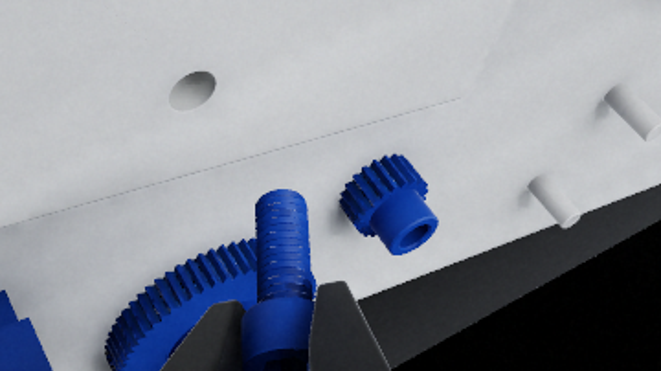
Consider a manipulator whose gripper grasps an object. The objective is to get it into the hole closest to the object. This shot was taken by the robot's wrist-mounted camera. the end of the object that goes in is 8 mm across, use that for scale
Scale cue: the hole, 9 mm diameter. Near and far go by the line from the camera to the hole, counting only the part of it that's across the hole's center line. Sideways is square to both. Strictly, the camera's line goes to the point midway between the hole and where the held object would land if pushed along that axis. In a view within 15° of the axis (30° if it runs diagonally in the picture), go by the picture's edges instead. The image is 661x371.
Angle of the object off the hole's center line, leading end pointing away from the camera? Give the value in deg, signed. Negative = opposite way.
13
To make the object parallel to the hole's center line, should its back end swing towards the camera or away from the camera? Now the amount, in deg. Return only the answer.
Away, 13 degrees
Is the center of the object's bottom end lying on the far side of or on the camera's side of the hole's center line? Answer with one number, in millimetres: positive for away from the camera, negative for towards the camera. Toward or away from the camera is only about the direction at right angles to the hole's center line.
-5
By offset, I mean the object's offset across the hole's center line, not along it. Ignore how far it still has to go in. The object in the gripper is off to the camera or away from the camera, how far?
To the camera, 5 mm.
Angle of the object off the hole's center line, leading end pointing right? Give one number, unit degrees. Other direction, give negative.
25
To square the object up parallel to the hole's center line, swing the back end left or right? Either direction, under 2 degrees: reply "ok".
Right
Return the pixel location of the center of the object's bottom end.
(281, 205)
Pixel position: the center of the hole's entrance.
(192, 92)
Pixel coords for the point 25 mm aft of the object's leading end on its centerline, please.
(287, 349)
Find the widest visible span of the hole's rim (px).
51 px
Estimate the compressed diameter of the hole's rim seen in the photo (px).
33 px
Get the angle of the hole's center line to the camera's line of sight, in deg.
51 degrees
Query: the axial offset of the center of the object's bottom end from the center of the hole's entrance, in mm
32 mm
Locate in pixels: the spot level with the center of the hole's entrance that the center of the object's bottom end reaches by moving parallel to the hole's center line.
(190, 72)
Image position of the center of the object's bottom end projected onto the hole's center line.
(280, 223)
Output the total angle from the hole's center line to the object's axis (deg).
28 degrees
